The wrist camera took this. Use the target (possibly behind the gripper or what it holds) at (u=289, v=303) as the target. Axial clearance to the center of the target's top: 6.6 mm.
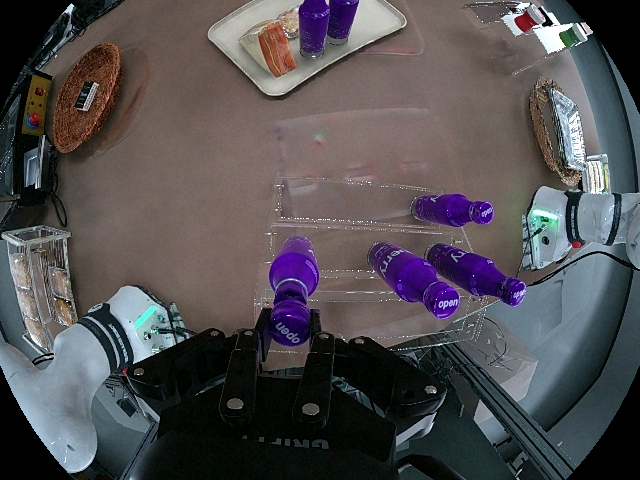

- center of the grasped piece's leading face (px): [291, 316]
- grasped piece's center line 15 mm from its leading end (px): [289, 329]
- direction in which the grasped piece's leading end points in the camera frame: [-0.03, -0.29, 0.96]
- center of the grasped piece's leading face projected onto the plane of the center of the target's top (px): [291, 312]
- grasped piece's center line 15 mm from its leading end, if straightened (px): [290, 327]
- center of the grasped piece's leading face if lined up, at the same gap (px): [289, 307]

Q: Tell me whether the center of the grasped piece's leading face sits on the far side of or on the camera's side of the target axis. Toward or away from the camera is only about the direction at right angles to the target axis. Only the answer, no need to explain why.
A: far side

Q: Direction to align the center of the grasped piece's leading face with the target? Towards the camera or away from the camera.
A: towards

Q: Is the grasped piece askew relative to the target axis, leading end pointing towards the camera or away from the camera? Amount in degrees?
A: towards, 8.3 deg

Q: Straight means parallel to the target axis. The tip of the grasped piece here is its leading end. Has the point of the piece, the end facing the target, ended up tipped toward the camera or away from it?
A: Toward the camera
